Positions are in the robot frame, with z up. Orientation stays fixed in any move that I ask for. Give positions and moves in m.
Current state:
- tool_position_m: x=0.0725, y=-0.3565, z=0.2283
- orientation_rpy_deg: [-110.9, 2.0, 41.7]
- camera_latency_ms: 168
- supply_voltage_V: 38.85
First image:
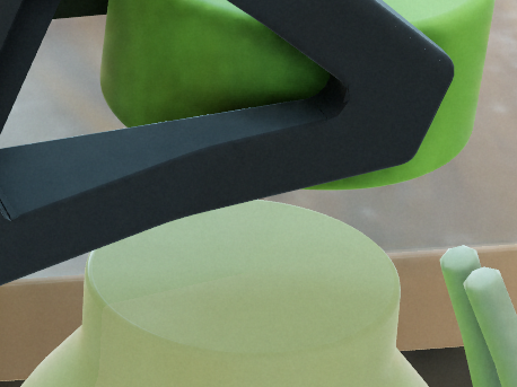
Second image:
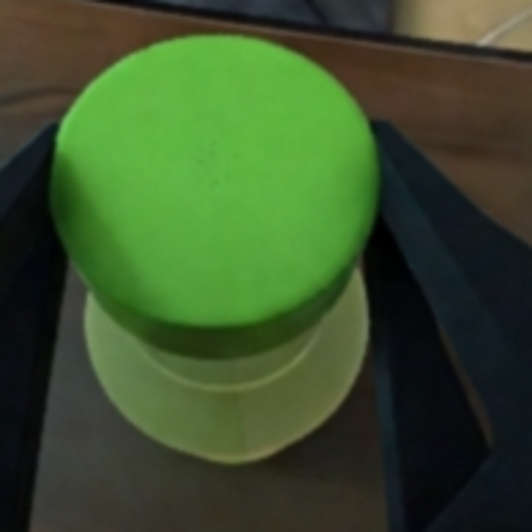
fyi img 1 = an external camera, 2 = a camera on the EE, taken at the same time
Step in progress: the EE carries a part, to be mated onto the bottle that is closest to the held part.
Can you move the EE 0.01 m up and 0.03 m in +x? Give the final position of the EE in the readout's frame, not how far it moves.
x=0.1025, y=-0.3565, z=0.2383
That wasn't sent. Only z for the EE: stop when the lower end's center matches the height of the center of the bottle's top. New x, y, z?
x=0.0725, y=-0.3565, z=0.2041
